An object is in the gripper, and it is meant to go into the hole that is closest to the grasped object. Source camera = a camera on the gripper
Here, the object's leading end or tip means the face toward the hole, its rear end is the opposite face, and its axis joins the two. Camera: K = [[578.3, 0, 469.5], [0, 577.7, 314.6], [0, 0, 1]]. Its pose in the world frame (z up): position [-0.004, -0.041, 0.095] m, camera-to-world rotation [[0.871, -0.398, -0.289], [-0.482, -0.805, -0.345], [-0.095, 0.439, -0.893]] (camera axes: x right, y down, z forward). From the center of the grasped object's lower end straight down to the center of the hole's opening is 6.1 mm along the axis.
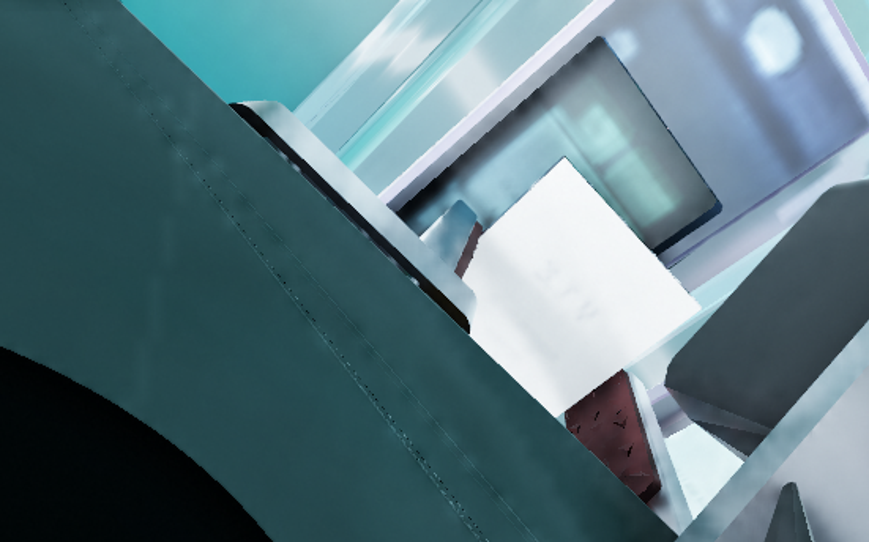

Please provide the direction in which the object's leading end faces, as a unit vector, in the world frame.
[-0.01, -0.08, -1.00]
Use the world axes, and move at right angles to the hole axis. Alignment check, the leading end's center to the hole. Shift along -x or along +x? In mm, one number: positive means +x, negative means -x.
12
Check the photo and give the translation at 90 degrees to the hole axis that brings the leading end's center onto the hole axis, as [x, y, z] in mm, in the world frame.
[12.3, 17.2, 0.0]
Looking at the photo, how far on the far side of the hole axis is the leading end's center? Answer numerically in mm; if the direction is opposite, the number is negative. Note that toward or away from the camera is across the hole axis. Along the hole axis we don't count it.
21
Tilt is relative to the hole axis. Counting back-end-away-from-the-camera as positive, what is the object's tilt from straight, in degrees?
-4.2 degrees
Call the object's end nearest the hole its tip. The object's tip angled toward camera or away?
away
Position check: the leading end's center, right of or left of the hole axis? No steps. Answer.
left
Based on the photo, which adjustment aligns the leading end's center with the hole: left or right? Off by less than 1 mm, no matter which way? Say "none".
right
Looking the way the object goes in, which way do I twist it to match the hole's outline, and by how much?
Clockwise, 4.4°
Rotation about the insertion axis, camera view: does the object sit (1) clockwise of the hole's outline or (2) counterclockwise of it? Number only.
2
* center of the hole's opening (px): (527, 232)
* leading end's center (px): (512, 331)
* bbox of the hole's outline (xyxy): [346, 29, 727, 383]
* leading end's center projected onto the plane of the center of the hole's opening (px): (513, 319)
